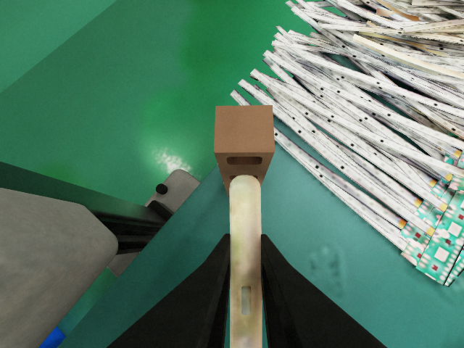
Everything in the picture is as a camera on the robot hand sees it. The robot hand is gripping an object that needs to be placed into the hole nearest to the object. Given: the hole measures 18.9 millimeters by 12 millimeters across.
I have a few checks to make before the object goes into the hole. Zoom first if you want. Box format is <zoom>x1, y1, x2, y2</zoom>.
<zoom>170, 130, 360, 320</zoom>
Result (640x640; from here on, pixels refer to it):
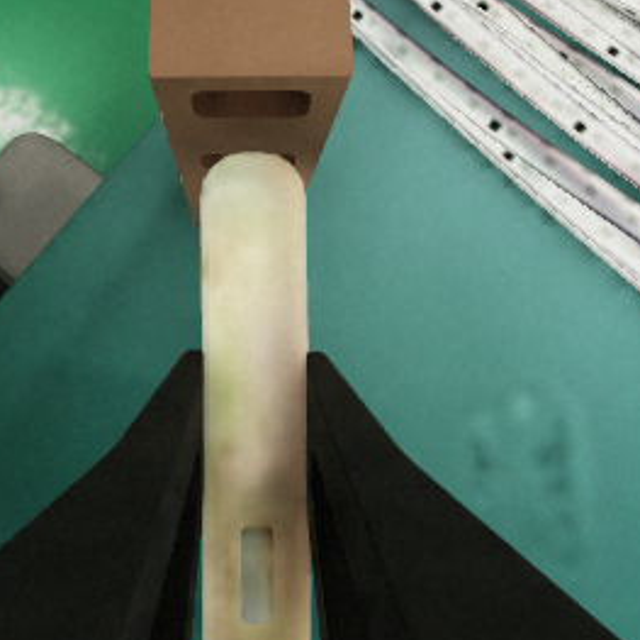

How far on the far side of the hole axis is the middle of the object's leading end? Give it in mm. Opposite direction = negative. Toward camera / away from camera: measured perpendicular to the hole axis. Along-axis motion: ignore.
5.2

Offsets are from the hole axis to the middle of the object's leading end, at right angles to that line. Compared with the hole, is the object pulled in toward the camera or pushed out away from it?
Pushed out

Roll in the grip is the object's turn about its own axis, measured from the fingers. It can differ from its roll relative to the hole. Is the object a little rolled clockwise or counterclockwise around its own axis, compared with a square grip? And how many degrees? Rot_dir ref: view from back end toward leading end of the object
2° clockwise

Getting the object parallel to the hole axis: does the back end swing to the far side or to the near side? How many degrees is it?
15° to the near side

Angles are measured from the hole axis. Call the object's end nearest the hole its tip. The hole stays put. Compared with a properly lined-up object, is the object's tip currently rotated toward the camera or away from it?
The tip is rotated 15° toward the camera.
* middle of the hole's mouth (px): [250, 104]
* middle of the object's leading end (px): [252, 153]
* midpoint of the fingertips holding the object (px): [254, 380]
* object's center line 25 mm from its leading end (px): [253, 307]
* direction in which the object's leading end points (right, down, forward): [0.00, -1.00, 0.05]
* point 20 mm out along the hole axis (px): [251, 229]
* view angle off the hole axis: 69°
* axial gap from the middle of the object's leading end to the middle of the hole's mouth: 6.4 mm
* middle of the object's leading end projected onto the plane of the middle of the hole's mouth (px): [252, 116]
